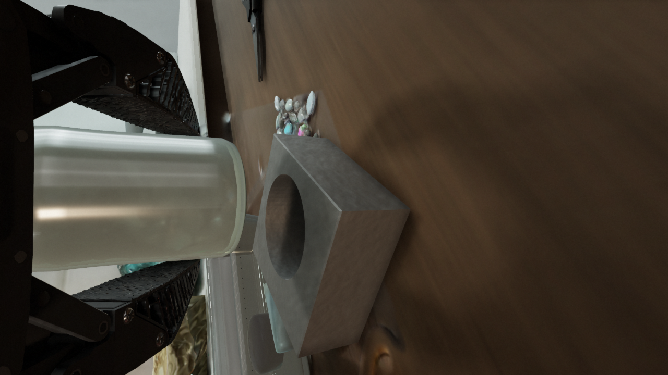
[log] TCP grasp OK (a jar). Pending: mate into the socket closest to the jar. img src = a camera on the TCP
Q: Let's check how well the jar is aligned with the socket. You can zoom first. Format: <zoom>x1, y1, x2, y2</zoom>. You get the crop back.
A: <zoom>40, 0, 410, 370</zoom>
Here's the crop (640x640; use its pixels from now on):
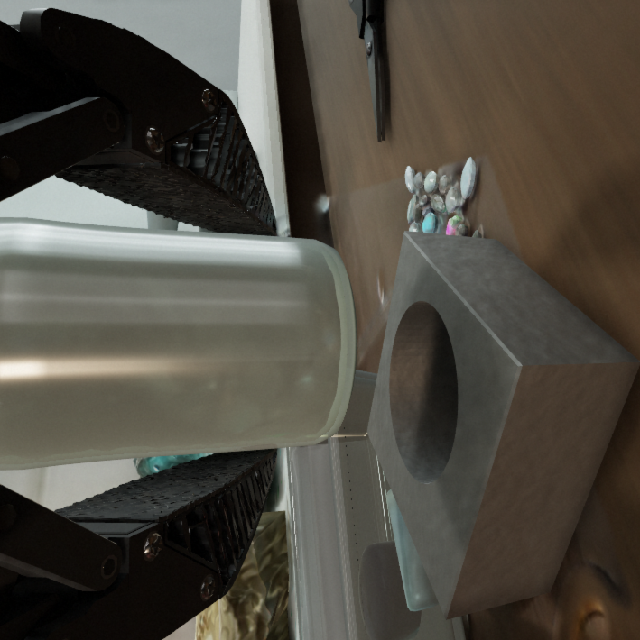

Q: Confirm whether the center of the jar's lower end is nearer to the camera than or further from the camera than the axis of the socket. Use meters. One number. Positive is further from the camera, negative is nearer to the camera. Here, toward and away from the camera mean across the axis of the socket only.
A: -0.0088

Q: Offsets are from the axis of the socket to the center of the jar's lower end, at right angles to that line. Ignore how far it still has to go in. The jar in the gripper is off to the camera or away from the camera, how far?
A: To the camera, 8.8 mm.

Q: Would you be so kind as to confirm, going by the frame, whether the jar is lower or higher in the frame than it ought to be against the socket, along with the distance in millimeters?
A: Higher, 18.2 mm

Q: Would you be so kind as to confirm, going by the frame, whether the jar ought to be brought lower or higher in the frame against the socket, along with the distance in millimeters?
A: Lower, 18.2 mm

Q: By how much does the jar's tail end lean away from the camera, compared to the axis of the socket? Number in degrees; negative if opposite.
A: -1
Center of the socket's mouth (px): [419, 391]
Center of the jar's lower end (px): [332, 341]
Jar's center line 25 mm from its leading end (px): [251, 342]
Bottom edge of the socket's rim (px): [420, 482]
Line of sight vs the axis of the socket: 68°
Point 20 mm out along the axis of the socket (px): [366, 393]
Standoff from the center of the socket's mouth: 0.0340 m
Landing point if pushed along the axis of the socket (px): [427, 341]
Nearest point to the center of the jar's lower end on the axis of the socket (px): [326, 395]
